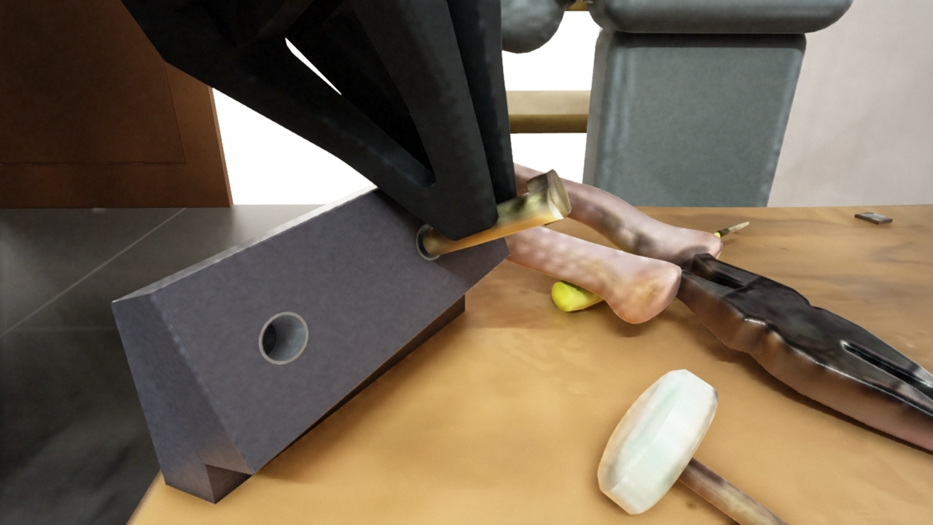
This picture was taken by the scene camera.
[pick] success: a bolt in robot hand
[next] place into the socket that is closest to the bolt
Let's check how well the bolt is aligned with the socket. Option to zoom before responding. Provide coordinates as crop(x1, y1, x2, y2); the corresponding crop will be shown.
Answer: crop(390, 170, 540, 320)
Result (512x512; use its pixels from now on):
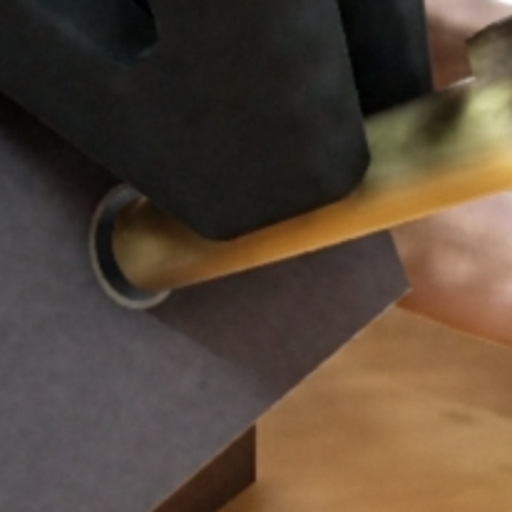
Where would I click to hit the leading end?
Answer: (142, 246)
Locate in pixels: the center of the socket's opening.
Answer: (138, 244)
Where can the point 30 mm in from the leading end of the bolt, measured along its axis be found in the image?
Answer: (449, 147)
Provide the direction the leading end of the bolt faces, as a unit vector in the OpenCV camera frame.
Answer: [-0.73, 0.20, 0.66]
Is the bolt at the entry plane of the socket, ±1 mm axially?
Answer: yes
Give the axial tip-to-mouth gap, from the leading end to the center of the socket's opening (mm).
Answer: 1.0 mm
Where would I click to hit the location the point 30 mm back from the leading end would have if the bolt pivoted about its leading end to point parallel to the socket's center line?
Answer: (467, 177)
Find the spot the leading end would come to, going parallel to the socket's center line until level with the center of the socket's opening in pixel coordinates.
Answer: (133, 248)
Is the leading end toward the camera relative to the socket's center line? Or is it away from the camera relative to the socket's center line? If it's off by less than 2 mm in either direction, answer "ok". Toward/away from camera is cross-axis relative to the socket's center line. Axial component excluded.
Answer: ok
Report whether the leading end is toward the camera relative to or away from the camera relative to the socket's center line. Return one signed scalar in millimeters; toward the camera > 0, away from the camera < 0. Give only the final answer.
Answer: +0.7
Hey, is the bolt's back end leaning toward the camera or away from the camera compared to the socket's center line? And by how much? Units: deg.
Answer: toward, 2°
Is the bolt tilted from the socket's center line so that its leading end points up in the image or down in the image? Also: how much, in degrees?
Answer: down, 4°
